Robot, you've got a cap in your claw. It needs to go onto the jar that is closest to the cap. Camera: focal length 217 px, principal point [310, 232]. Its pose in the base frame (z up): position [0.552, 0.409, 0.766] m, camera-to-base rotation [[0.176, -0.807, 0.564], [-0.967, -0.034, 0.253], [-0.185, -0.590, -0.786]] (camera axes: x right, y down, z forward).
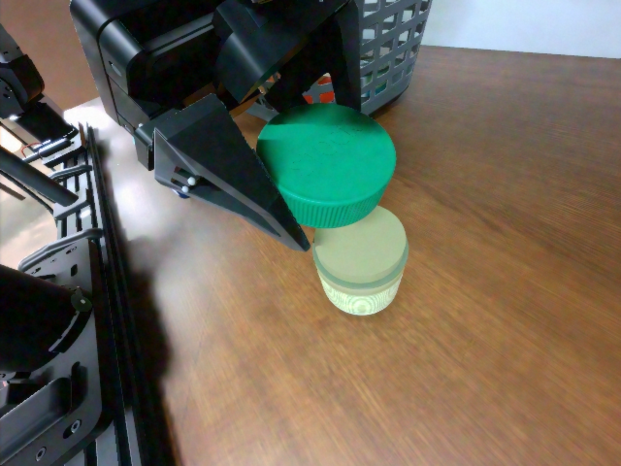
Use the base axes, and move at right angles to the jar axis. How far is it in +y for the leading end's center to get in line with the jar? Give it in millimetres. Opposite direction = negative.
-19
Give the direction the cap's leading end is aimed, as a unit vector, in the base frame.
[0.14, 0.25, -0.96]
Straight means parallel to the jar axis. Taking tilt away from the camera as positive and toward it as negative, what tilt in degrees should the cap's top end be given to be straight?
+10.4°
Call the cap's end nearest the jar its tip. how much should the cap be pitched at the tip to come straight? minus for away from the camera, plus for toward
+10.4°
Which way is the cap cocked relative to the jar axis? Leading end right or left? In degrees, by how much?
left, 13.2°
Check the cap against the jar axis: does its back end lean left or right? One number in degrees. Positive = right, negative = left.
+13.2
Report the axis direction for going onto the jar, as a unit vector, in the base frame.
[0.00, 0.00, -1.00]
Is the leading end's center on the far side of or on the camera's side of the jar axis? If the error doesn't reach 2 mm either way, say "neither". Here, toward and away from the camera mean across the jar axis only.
far side
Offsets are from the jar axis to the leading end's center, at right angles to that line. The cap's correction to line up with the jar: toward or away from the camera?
Toward
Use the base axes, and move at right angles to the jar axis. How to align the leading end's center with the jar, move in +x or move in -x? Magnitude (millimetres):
-x, 8 mm
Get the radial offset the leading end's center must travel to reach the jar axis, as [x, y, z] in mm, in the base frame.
[-8.4, -18.7, 0.0]
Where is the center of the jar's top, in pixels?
[357, 235]
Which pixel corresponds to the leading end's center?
[322, 174]
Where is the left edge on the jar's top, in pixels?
[313, 239]
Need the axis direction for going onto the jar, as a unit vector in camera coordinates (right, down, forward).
[0.19, 0.59, 0.79]
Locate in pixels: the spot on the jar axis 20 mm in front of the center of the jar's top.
[357, 215]
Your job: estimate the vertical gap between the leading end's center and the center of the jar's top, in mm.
44 mm
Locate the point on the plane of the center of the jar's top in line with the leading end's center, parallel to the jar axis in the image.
[331, 224]
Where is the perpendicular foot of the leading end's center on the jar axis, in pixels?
[356, 184]
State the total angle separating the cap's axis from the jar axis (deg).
16.7°
